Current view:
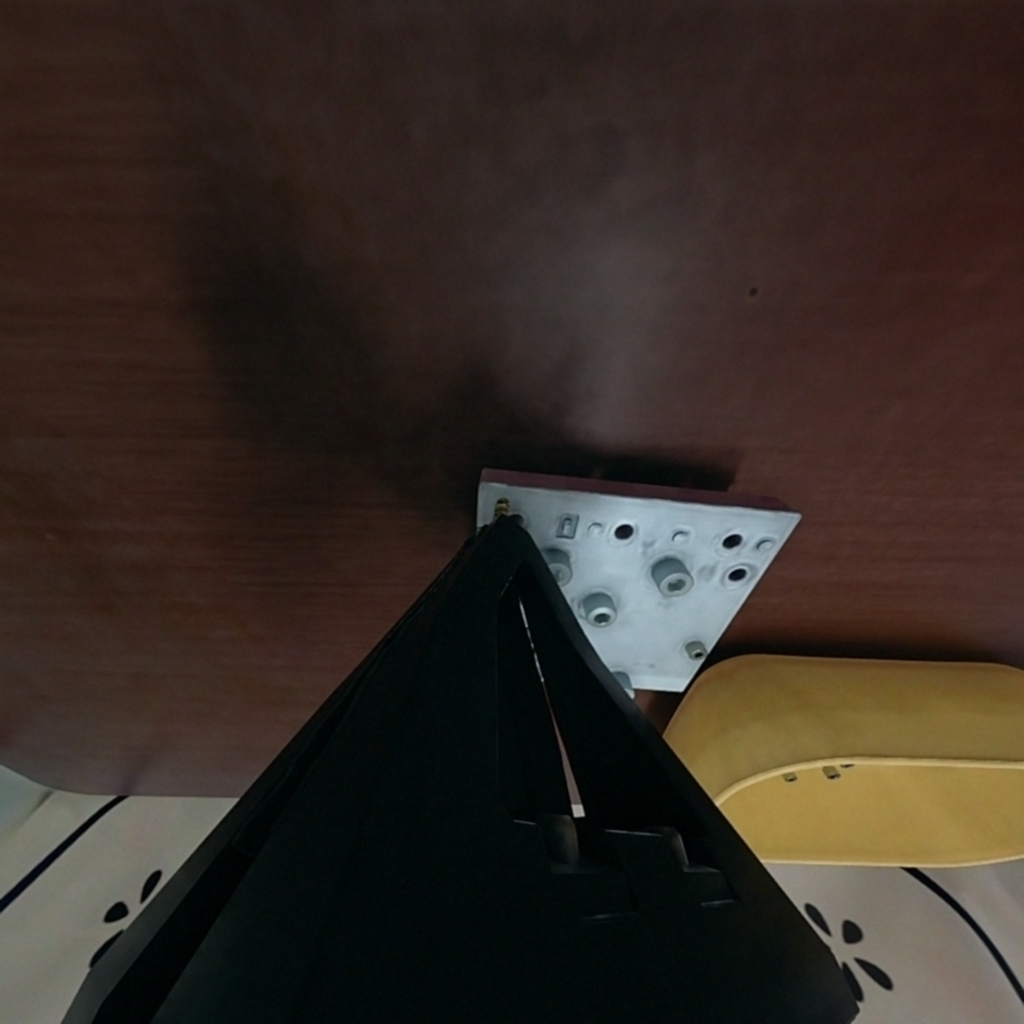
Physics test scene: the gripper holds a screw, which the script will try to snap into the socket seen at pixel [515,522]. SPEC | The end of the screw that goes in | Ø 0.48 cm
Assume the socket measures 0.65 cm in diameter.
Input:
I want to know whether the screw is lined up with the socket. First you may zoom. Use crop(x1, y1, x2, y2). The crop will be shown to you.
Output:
crop(450, 450, 550, 550)
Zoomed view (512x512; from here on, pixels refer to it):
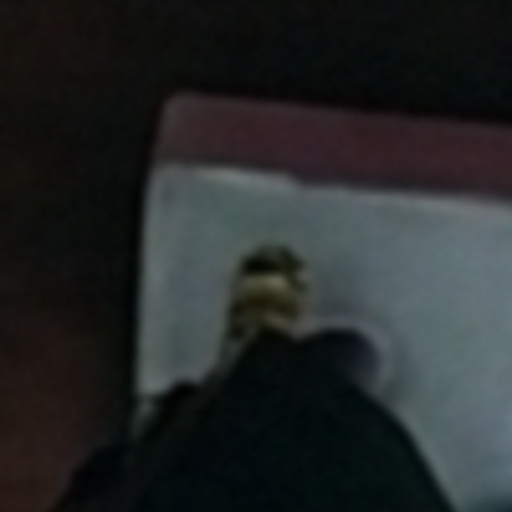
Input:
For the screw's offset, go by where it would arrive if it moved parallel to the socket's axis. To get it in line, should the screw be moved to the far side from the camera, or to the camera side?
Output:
To the far side from the camera, 8.5 mm.
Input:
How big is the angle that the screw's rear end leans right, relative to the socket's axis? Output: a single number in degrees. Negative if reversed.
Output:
-2.6
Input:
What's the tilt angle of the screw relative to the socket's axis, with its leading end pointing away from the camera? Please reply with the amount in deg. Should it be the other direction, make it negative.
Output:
-5.3
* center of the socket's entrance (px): [335, 370]
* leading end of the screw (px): [271, 266]
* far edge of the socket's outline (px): [333, 409]
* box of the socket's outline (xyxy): [288, 329, 382, 408]
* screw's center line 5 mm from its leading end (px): [265, 311]
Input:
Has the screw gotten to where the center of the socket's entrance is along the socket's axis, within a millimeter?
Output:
yes
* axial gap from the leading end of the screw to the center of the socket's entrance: 0.8 mm
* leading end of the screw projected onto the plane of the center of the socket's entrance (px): [272, 260]
